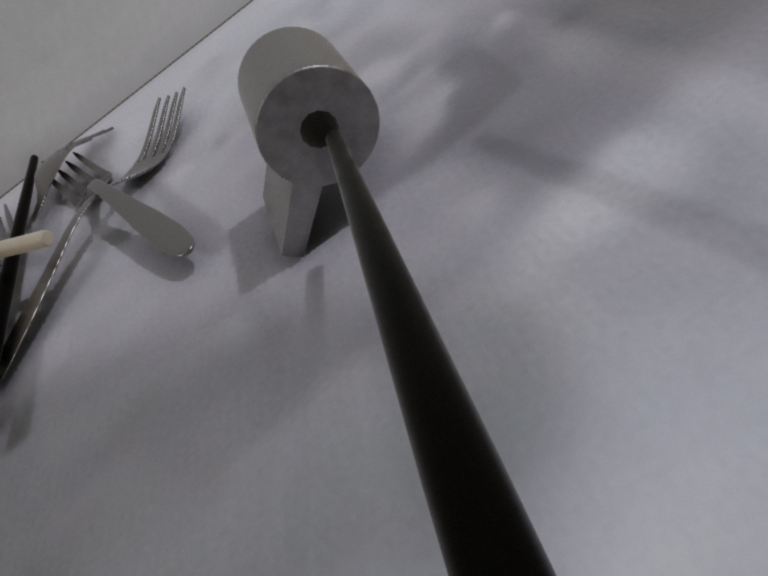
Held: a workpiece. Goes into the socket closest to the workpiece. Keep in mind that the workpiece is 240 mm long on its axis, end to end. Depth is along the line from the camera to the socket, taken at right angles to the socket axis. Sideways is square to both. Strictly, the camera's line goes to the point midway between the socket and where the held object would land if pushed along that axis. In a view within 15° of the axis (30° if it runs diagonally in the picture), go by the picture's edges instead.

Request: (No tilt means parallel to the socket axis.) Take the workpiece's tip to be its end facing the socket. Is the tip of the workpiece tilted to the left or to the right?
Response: The tip is tilted to the right.

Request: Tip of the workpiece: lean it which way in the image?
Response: Left

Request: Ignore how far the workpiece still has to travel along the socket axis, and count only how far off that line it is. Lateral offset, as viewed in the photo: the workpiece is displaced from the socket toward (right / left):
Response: Right

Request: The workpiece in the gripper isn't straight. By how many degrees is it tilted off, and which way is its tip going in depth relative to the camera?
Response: 13°, tip away from the camera

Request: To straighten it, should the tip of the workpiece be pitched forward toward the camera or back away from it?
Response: The tip should be pitched forward toward the camera.

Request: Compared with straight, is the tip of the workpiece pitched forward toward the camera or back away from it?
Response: The tip is pitched back away from the camera.
